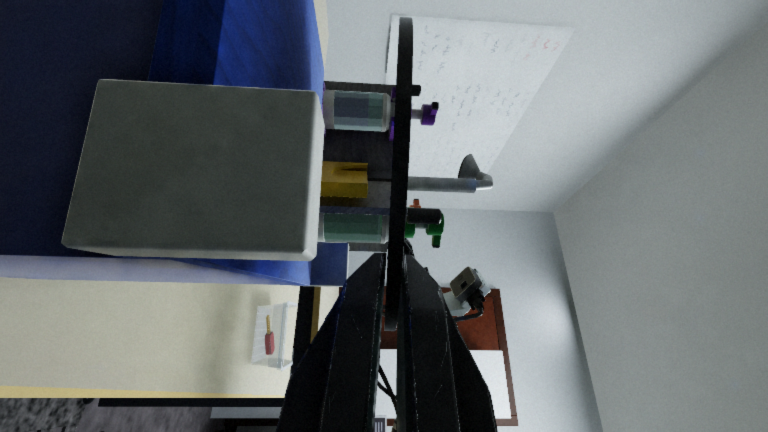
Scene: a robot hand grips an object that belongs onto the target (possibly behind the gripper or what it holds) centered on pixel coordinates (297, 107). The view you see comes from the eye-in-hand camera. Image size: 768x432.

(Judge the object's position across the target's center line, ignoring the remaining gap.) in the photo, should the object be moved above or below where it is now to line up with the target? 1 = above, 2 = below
1

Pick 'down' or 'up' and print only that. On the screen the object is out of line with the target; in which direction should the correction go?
up

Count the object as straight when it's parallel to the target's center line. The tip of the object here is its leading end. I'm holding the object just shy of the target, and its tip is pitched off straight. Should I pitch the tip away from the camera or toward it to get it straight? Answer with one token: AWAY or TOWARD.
TOWARD
